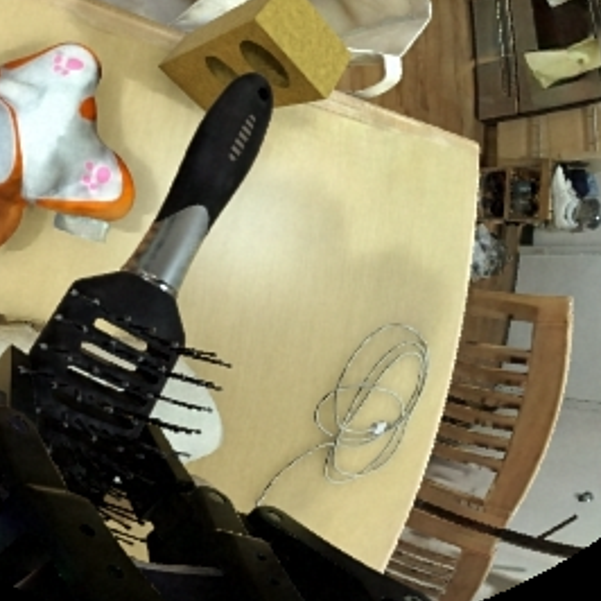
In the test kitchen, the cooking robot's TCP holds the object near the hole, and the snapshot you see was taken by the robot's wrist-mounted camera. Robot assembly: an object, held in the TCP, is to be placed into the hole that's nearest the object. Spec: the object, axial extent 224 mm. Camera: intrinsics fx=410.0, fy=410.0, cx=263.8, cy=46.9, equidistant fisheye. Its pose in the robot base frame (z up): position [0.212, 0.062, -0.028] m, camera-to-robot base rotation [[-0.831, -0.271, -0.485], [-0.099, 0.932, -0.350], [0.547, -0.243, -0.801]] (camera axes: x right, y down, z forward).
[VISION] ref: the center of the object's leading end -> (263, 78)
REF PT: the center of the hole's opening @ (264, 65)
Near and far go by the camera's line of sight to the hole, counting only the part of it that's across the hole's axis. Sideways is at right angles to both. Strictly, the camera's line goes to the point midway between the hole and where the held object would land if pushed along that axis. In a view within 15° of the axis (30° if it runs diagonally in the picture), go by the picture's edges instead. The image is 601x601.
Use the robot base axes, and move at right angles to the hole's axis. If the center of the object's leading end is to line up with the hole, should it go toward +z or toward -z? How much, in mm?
3.7 mm -z
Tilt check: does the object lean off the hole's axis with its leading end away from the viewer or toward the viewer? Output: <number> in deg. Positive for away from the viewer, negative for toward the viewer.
13
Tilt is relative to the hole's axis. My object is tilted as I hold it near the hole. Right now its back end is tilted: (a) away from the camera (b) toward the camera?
b
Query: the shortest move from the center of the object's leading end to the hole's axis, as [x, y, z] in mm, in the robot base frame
[1.7, -1.0, -3.7]
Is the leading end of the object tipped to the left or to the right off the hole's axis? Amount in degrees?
6° left
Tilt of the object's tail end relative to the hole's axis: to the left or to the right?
Right
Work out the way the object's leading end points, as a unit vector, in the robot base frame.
[-0.47, -0.85, -0.24]
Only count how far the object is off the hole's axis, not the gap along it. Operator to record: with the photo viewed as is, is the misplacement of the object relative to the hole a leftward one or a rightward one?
Rightward
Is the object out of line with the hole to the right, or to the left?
right
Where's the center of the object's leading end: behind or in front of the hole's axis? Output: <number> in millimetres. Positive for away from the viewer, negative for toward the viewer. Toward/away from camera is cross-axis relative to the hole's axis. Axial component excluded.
-2.9
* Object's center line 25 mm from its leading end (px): (243, 114)
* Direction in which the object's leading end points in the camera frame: [0.34, -0.60, 0.72]
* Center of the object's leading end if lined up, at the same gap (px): (256, 76)
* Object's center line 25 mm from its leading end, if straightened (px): (235, 116)
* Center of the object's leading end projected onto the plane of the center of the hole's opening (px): (271, 66)
